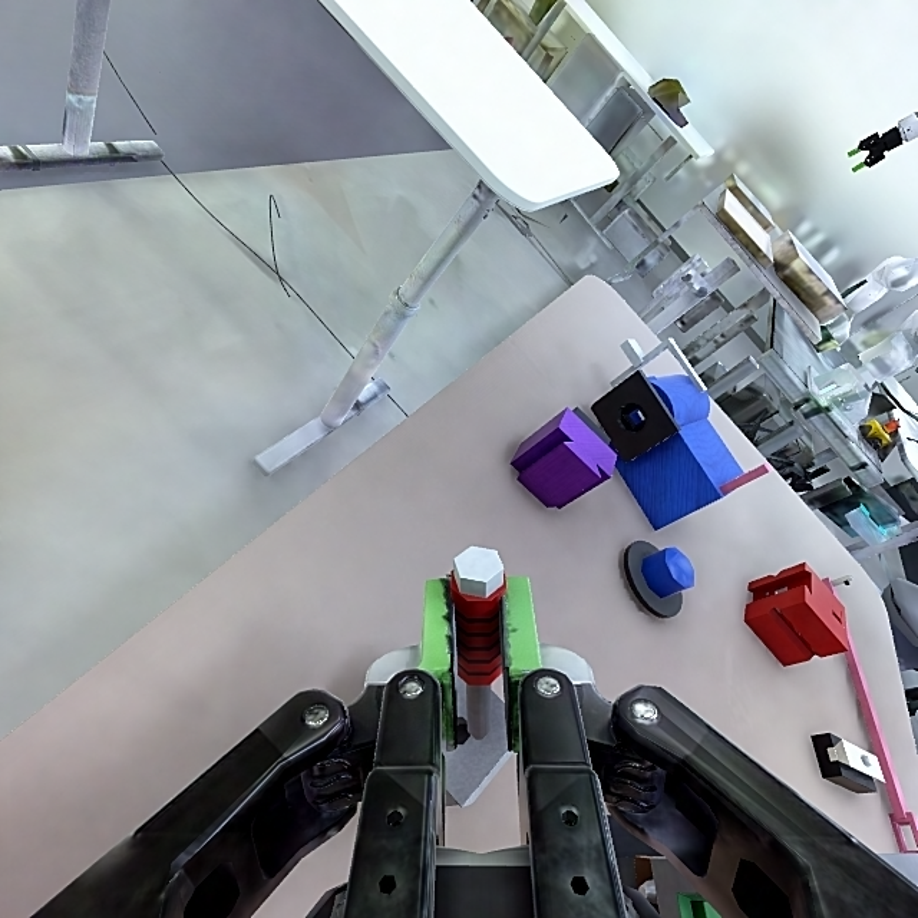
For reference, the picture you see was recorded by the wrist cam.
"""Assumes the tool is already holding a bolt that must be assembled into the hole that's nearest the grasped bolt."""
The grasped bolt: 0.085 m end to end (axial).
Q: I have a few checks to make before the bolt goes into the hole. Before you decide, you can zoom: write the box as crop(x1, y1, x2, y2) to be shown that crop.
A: crop(410, 650, 560, 800)
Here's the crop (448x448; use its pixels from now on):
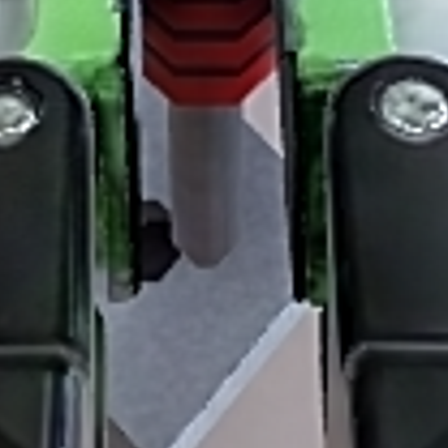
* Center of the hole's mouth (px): (142, 240)
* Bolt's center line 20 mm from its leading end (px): (205, 154)
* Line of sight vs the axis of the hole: 7 degrees
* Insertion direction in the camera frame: [0.10, 0.51, 0.85]
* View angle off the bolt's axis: 28 degrees
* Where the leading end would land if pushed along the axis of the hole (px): (209, 254)
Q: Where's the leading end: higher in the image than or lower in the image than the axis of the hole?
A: Lower
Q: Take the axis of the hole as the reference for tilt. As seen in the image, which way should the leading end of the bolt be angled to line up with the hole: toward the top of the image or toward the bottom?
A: top
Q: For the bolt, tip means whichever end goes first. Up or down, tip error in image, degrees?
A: Down 24°
